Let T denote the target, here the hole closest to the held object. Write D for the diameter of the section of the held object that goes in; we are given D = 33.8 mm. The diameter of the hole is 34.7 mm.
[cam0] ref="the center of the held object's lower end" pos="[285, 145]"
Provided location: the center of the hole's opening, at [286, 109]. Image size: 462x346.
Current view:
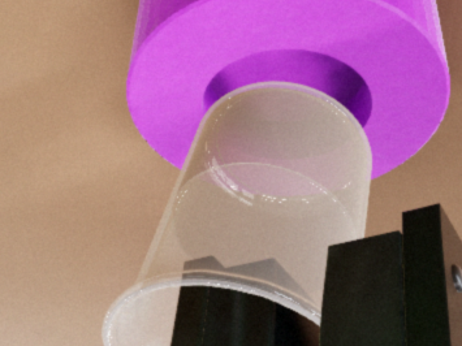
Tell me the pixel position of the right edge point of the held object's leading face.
[368, 153]
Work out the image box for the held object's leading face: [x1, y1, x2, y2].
[204, 76, 368, 205]
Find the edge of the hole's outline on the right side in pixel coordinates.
[371, 108]
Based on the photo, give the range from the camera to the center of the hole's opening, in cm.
15.1 cm
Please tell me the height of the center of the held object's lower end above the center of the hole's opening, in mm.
11.1 mm
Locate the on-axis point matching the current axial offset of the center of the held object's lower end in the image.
[286, 152]
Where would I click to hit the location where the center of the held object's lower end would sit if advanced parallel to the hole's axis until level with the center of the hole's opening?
[284, 102]
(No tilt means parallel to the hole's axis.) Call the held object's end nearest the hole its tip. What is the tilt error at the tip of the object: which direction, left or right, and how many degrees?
Right, 9°
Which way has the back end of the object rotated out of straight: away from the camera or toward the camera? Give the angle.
Toward the camera, 13°
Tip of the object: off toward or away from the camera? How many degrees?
Away, 13°
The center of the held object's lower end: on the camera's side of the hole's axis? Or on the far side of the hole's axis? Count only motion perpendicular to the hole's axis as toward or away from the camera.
camera's side
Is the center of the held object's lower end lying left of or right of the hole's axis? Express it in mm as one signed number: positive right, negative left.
-0.3
